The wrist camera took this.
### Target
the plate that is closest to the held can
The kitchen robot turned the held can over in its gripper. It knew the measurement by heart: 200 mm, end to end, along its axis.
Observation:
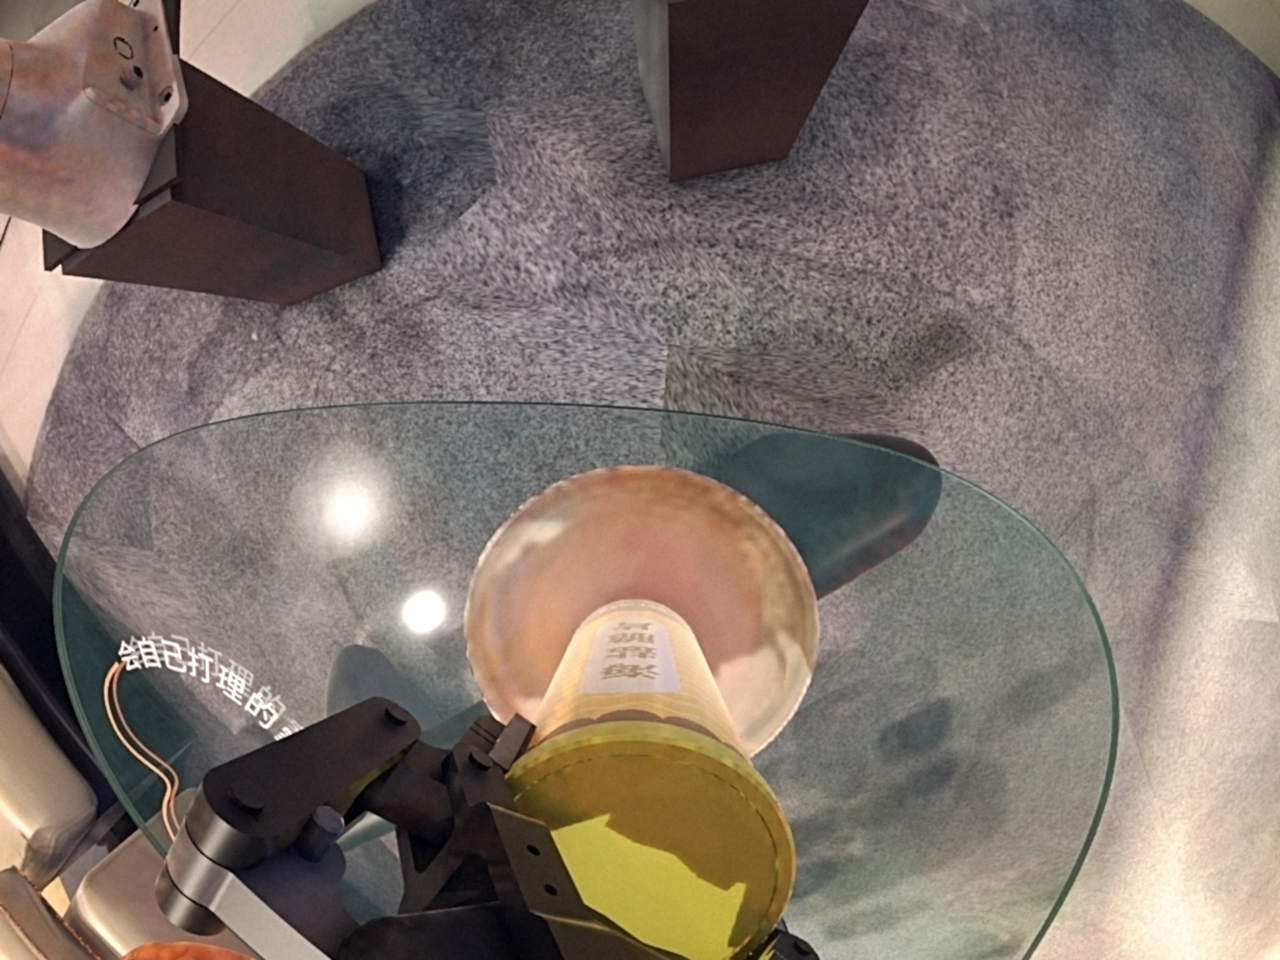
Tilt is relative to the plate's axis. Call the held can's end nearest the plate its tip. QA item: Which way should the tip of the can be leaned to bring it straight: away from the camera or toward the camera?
The tip should be leaned 12° toward the camera.

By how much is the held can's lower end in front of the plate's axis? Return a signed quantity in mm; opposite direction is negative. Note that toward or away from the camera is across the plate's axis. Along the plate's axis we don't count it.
0

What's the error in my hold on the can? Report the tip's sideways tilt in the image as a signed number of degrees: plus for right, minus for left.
-2°

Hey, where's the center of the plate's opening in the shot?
[639, 645]

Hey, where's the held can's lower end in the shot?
[633, 664]

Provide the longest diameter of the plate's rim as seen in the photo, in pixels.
346

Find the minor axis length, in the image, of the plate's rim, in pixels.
314

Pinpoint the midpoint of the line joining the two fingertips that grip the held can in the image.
[619, 820]

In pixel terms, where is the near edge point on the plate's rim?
[661, 471]

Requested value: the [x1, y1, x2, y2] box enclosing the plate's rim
[469, 470, 813, 787]

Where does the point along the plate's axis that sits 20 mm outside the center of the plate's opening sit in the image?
[637, 661]

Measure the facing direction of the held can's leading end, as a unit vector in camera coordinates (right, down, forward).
[-0.01, 0.04, 1.00]

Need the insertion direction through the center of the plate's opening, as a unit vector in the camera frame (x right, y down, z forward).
[0.05, -0.15, 0.99]

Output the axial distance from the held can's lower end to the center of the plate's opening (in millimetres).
24

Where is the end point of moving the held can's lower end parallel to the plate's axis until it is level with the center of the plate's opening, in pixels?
[636, 645]
